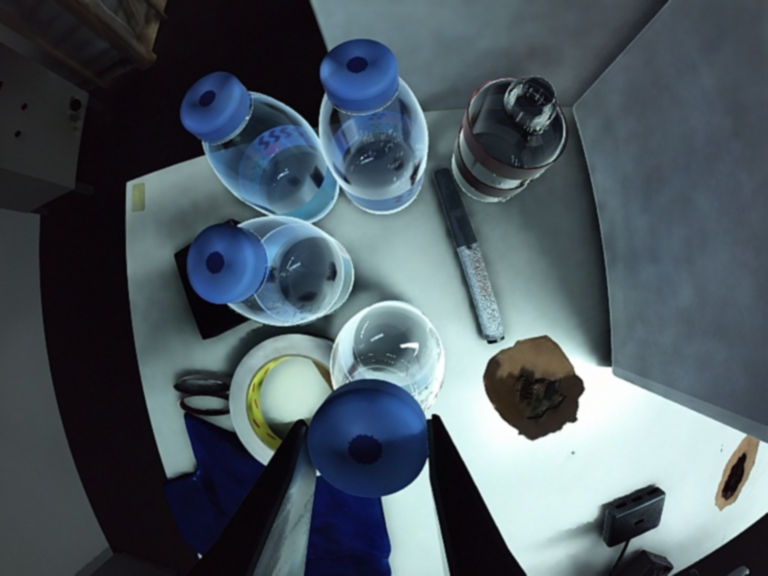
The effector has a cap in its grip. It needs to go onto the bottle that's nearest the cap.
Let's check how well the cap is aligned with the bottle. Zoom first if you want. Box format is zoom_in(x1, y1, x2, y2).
zoom_in(290, 330, 490, 530)
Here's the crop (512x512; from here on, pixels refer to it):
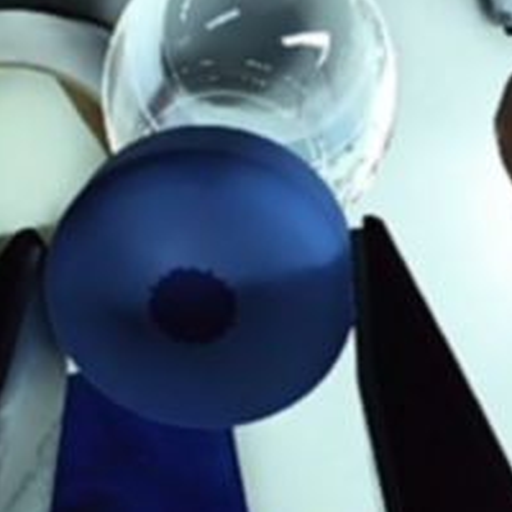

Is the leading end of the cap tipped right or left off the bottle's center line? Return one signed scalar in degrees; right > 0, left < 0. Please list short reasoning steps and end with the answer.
Leading end at (209, 258)
10 mm back along its center line: (197, 296)
If it were straight, that would be at (199, 296)
The difference has a component of 1.8 px left
At about 10.02 px/mm, that's 1.8 / 10.02 = 0.2 mm
Its tail end leans asin(0.2 / 10) = 1° that way, so its leading end points right
Final answer: 1

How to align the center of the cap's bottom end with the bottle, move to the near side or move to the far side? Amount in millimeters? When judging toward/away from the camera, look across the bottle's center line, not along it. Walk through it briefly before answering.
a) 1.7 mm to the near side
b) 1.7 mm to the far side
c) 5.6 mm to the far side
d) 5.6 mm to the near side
Leading end at (209, 258), bottle at (229, 163)
Gap along the axis ≈ 41.0 mm
Pushed straight on, it lands at (235, 153)
Its miss has a component of 10.6 px to the near side
Scale that way ≈ 6.11 px/mm
Offset = 10.6 / 6.11 = 1.7 mm
Final answer: b

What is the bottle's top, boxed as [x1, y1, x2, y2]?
[128, 62, 333, 257]

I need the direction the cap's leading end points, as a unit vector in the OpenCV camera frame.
[0.08, 0.00, 1.00]
